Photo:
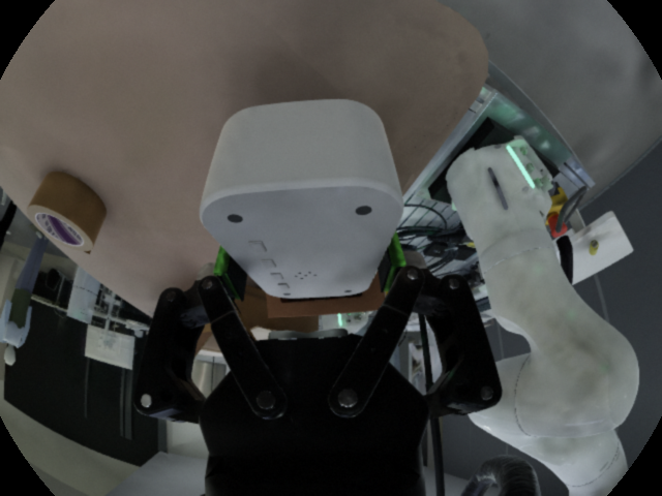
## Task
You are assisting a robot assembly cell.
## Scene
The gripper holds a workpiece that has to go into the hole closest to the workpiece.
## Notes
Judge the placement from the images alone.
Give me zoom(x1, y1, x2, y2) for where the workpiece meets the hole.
zoom(100, 60, 440, 400)
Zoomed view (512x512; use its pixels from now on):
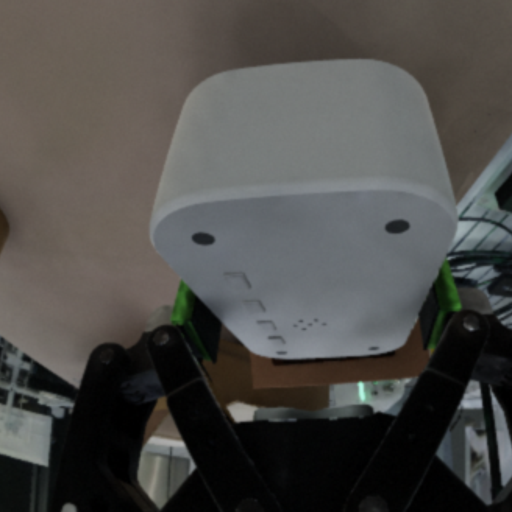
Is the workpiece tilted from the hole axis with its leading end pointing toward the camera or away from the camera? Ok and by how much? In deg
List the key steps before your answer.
Leading end at (327, 316)
50 mm back along its center line: (320, 276)
If it were straight, that would be at (292, 310)
The difference has a component of 19.7 px toward the camera
At about 2.29 px/mm, that's 19.7 / 2.29 = 8.6 mm
Its rear end leans asin(8.6 / 50) = 10° that way, so its leading end points away from the camera
Answer: away, 10 degrees
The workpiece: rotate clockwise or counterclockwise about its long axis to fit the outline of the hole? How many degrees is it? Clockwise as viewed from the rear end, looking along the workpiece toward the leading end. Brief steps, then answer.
Across its leading end, its midline runs from (282, 319) to (373, 314)
Matched to the hole, that would run from (282, 319) to (373, 313)
So it's rolled about 1° clockwise
Answer: counterclockwise, 1 degree
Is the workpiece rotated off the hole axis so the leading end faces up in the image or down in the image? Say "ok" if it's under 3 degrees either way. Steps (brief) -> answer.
Leading end at (327, 316)
50 mm back along its center line: (320, 276)
If it were straight, that would be at (292, 310)
The difference has a component of 37.8 px up in the image
At about 2.44 px/mm, that's 37.8 / 2.44 = 15.5 mm
Its rear end leans asin(15.5 / 50) = 18° that way, so its leading end points down in the image
Answer: down
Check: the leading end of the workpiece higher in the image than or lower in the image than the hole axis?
higher
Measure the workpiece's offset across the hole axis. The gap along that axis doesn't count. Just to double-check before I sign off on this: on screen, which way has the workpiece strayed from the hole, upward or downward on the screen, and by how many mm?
Upward, 3.0 mm
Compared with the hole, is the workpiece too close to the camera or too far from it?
Too close
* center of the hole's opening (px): (327, 322)
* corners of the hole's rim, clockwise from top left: (266, 290), (386, 274), (395, 356), (272, 366)
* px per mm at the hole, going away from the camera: 1.6
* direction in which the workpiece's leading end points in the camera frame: [0.01, 0.41, 0.91]
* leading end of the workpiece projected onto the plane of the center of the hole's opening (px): (339, 318)
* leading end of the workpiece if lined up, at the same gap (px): (314, 320)
